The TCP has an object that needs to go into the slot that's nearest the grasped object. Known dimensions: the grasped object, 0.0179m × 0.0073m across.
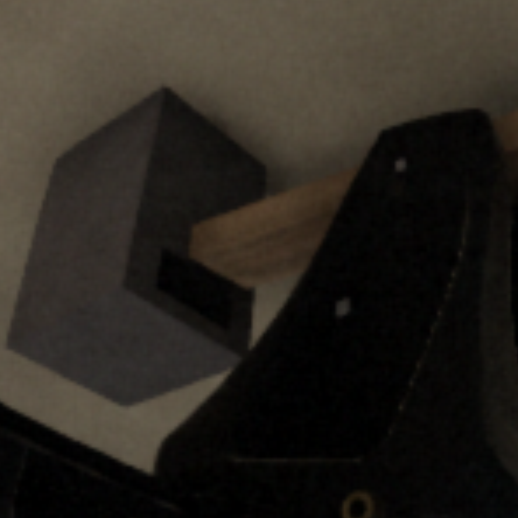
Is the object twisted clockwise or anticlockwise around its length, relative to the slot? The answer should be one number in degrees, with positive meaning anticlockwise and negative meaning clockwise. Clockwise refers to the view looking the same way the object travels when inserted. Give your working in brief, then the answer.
Across its leading end, its midline runs from (218, 274) to (220, 242)
Matched to the slot, that would run from (217, 273) to (222, 243)
So it's rolled about 7° anticlockwise
Answer: 7
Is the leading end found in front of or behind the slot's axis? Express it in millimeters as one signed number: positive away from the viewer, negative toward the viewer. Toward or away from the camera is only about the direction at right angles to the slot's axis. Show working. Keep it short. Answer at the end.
Leading end at (219, 258), slot at (196, 289)
Gap along the axis ≈ 1.8 mm
Pushed straight in, it lands at (213, 261)
Its miss has a component of 27.7 px away from the viewer
Scale that way ≈ 3.17 px/mm
Offset = 27.7 / 3.17 = 8.7 mm
Answer: 8.7
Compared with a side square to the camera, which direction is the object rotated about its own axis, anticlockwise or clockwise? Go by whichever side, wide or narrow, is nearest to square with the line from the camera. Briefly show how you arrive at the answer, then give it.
Across its leading end, its midline runs from (218, 274) to (220, 242)
Square to the camera, that would run from (225, 275) to (214, 241)
So it's rolled about 34° clockwise
Answer: Clockwise
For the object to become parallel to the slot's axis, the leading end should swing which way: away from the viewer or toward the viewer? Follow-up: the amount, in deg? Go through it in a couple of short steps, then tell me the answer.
If it were straight, the object would be seen about 51° from end-on
It's seen about 52° from end-on
Its rear end leans 52 - 51 = 1° away from the viewer, so its leading end points toward the viewer
Answer: 1° away
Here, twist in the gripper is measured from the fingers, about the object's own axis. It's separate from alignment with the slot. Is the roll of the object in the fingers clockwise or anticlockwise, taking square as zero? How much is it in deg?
6° anticlockwise
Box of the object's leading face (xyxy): [188, 224, 248, 290]
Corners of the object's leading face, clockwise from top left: (191, 224), (248, 258), (246, 290), (188, 257)
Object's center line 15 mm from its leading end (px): (277, 239)
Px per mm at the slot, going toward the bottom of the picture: 5.1
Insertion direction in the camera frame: [-0.85, 0.36, 0.38]
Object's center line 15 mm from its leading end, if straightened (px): (273, 232)
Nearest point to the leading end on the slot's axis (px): (202, 287)
